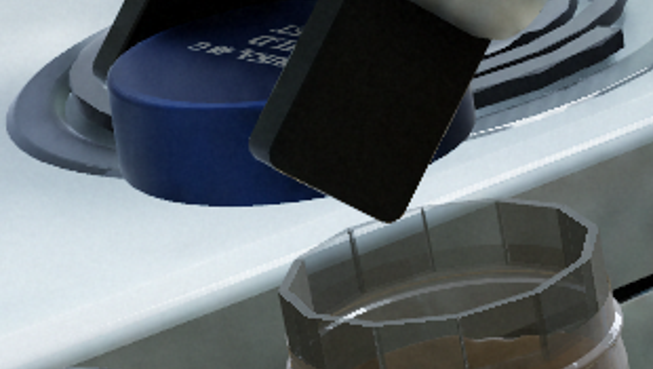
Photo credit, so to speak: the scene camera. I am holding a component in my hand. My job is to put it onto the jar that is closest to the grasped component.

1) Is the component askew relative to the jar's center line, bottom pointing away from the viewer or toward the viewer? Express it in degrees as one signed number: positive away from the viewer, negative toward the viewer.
1

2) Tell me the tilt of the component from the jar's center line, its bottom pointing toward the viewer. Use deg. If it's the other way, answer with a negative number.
-1

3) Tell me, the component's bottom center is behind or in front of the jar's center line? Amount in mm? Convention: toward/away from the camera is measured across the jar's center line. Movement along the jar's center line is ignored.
20.5 mm behind

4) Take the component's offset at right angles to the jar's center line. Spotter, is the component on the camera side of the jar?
No

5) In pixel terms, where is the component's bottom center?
[298, 141]

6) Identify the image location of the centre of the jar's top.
[438, 258]

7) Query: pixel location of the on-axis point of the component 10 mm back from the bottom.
[287, 71]

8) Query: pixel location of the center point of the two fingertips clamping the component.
[229, 162]

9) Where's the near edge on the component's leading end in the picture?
[306, 202]

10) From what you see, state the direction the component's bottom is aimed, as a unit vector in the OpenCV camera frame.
[0.12, 0.93, 0.34]

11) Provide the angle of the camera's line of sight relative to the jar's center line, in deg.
69

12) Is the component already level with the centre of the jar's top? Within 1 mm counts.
no

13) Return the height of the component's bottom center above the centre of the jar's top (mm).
12.6

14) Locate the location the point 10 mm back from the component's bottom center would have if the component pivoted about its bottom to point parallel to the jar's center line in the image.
[284, 71]

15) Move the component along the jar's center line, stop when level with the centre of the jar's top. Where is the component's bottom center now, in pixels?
[315, 227]
